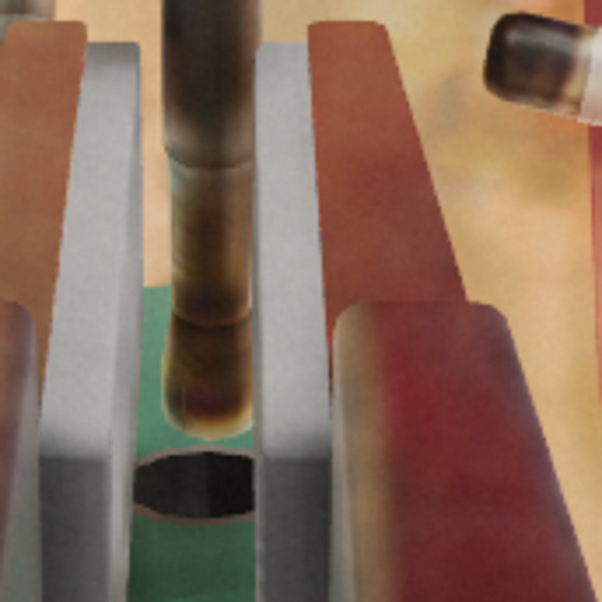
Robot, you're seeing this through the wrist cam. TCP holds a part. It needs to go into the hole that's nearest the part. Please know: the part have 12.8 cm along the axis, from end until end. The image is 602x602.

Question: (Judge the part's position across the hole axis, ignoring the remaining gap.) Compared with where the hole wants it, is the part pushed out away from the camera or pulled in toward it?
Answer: Pushed out

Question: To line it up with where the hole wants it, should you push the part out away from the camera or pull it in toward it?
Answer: Pull in

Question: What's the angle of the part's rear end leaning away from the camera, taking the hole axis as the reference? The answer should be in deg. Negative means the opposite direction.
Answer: -14

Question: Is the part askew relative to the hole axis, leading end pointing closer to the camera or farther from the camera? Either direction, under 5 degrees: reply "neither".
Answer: farther
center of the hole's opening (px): [204, 484]
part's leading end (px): [211, 408]
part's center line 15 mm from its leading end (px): [212, 199]
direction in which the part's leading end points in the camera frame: [0.02, 0.85, 0.52]
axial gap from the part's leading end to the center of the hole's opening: 4 mm
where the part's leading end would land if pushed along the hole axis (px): [212, 470]
